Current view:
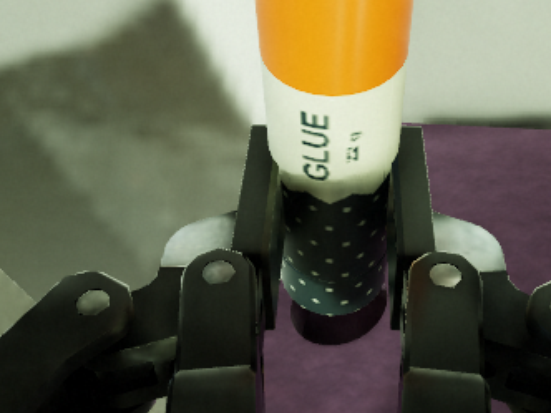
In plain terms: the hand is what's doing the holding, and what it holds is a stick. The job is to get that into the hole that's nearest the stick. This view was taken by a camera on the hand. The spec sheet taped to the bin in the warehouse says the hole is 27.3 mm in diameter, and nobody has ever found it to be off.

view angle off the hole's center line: 40 deg
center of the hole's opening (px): x=338, y=303
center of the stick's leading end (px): x=333, y=270
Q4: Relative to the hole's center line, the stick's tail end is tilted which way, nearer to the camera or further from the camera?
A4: nearer
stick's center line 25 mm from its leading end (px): x=332, y=209
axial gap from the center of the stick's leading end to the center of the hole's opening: 20.9 mm
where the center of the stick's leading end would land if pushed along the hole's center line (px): x=353, y=319
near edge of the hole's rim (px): x=353, y=340
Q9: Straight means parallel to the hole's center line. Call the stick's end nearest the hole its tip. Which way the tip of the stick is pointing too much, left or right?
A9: It points too much to the left.
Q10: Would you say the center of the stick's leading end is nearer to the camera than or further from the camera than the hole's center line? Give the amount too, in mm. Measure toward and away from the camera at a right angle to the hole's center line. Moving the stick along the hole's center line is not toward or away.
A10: nearer, 7.2 mm
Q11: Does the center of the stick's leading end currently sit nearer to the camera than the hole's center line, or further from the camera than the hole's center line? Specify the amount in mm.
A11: nearer, 7.2 mm
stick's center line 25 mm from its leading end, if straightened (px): x=305, y=202
